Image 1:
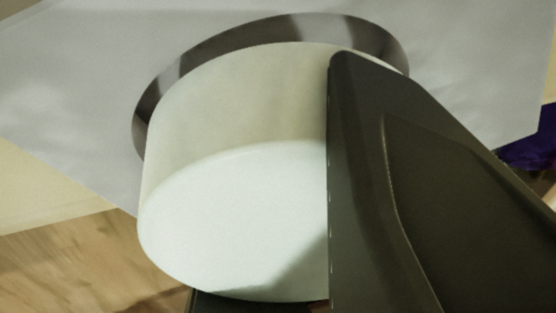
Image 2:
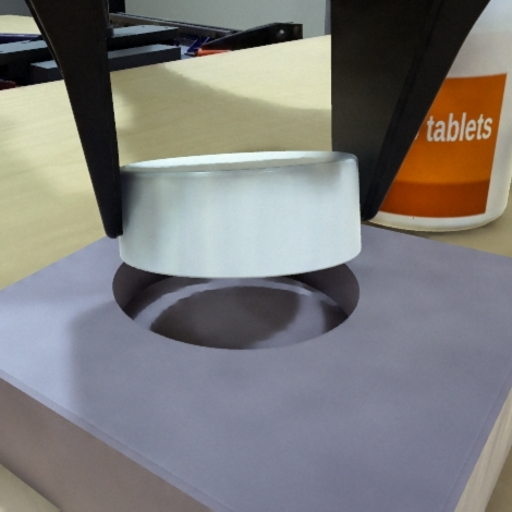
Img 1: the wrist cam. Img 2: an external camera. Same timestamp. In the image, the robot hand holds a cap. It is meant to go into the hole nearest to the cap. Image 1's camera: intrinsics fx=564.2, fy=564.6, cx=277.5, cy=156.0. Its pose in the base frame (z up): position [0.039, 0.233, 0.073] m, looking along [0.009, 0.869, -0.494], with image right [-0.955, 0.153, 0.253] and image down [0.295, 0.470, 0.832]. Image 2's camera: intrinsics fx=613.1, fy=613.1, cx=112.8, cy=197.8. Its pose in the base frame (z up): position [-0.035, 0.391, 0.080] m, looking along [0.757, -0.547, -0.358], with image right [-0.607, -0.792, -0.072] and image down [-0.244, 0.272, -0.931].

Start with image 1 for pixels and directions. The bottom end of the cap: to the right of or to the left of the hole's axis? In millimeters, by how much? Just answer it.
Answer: Right, 0.8 mm
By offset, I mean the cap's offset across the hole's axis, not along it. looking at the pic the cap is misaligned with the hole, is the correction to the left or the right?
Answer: to the left
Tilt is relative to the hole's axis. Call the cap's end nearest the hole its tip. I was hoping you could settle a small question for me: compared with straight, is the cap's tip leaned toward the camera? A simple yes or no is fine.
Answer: No
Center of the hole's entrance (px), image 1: (274, 117)
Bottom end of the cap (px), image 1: (289, 147)
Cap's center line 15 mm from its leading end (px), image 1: (294, 229)
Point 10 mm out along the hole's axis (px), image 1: (290, 168)
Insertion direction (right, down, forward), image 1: [-0.25, -0.83, 0.49]
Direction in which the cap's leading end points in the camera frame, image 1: [-0.04, -0.79, 0.61]
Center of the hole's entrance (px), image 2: (231, 278)
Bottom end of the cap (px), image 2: (235, 249)
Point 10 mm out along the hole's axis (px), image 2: (231, 232)
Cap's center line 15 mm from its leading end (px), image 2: (232, 170)
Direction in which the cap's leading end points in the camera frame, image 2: [0.07, 0.99, 0.12]
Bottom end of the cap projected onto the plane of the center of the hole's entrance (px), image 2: (235, 279)
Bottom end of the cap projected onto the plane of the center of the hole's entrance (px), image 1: (278, 114)
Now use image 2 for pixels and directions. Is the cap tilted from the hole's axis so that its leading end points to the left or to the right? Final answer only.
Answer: Right
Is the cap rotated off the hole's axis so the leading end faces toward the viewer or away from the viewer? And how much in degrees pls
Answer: Toward, 13.9°
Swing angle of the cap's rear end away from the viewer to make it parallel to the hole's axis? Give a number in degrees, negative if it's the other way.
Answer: -13.9
